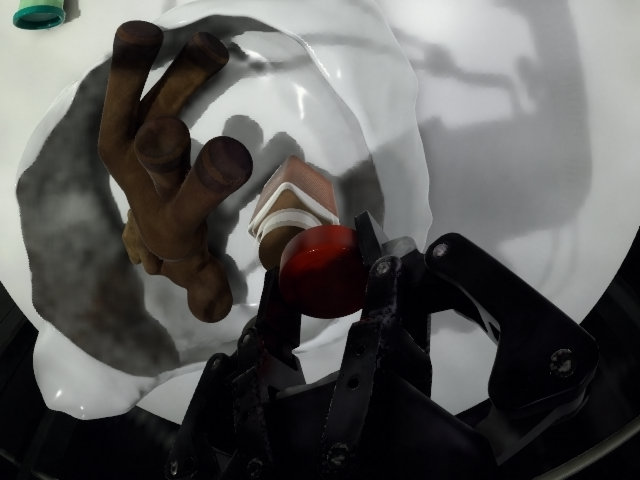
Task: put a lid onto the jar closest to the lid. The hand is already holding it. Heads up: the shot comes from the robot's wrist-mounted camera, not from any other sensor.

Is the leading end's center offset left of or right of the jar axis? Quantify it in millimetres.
18.7 mm right

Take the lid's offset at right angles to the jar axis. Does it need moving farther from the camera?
Yes.

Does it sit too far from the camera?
No.

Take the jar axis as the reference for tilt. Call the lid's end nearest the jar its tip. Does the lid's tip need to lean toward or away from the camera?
It needs to lean away from the camera.
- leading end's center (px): [328, 264]
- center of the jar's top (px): [289, 254]
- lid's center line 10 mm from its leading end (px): [329, 279]
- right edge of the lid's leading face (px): [375, 265]
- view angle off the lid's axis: 40°
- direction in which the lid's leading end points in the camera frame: [-0.02, -0.57, 0.82]
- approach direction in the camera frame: [-0.02, -0.49, 0.87]
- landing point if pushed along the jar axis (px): [327, 248]
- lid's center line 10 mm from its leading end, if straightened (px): [329, 277]
